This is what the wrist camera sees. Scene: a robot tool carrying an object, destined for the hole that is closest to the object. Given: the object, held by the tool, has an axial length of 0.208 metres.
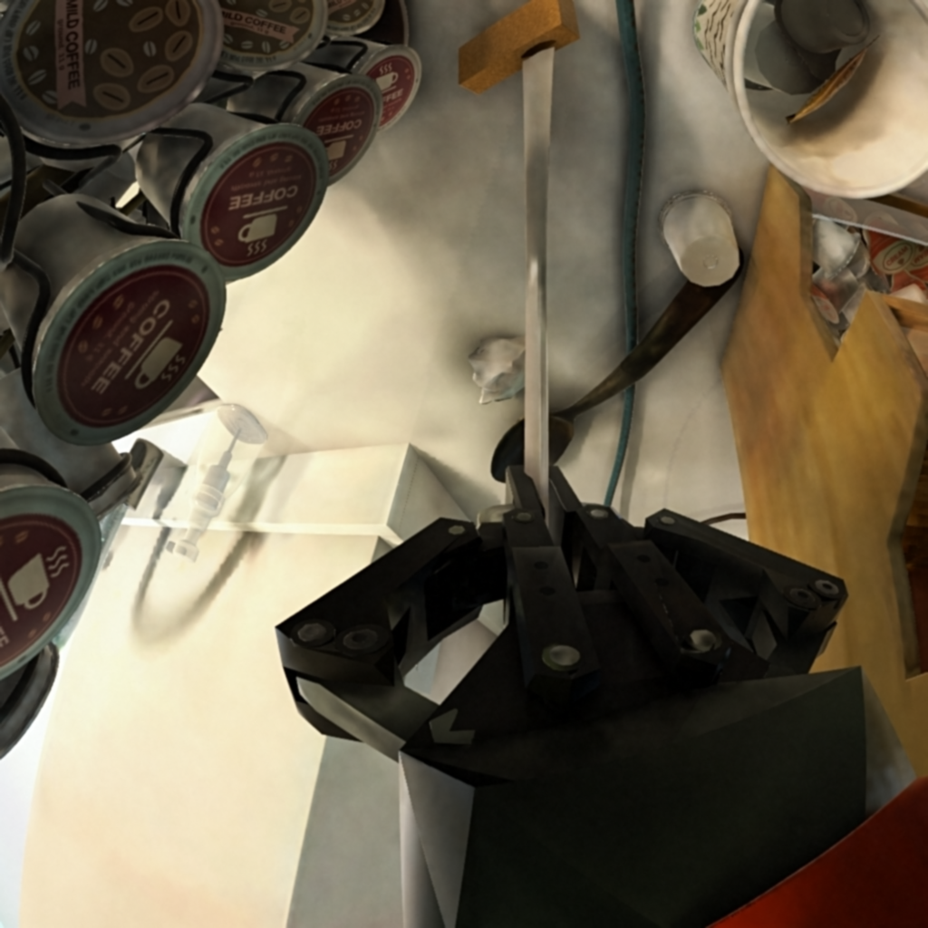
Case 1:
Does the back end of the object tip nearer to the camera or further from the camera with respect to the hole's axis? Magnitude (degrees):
0°

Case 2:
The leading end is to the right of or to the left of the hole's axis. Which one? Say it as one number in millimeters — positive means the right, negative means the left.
-0.1

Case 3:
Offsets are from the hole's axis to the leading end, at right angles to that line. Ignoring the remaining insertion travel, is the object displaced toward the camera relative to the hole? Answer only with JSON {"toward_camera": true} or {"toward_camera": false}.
{"toward_camera": false}

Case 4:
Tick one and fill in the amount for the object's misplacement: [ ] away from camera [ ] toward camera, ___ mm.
Away from camera, 1.6 mm
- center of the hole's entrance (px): (537, 48)
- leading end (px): (537, 53)
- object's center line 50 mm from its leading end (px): (543, 149)
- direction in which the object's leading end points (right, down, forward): [0.01, -1.00, -0.09]
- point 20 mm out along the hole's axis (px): (540, 83)
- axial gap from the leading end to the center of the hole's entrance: 1.4 mm
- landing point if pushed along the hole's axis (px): (537, 51)
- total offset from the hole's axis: 1.6 mm
